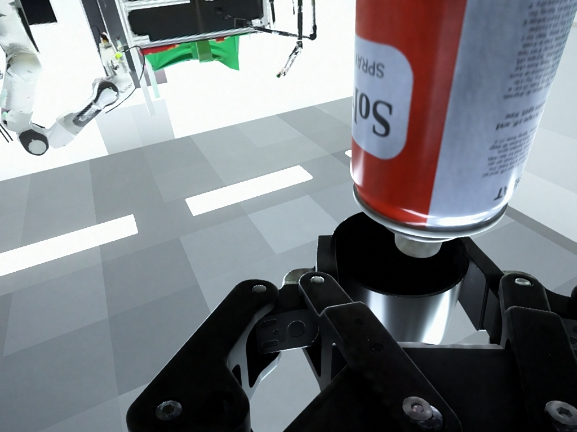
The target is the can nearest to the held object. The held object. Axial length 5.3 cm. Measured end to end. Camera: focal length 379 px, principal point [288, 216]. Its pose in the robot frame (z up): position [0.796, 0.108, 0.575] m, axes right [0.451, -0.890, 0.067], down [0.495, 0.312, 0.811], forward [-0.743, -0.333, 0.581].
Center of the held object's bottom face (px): [397, 246]
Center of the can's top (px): [417, 244]
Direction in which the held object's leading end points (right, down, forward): [-0.05, -0.80, -0.59]
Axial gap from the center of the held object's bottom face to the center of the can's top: 2.3 mm
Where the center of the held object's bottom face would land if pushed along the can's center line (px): [397, 241]
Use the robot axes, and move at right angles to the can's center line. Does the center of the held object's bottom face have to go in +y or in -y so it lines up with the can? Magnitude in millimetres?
5.1 mm -y
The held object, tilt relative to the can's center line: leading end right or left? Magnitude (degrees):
1° right
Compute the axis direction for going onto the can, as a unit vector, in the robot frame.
[0.00, 0.00, -1.00]
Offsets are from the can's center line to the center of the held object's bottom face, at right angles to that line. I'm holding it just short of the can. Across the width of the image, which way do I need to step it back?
To the right.
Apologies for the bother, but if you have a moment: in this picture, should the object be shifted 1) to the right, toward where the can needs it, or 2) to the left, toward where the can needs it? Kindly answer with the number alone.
1
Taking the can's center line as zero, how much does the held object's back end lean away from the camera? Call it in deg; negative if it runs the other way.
0
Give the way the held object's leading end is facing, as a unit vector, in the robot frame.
[0.02, -0.01, -1.00]
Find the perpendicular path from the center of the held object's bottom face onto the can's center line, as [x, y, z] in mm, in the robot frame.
[5.2, -5.1, 0.0]
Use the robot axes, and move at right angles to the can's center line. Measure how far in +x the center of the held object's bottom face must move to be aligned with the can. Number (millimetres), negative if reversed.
5.2
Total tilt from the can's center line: 1°
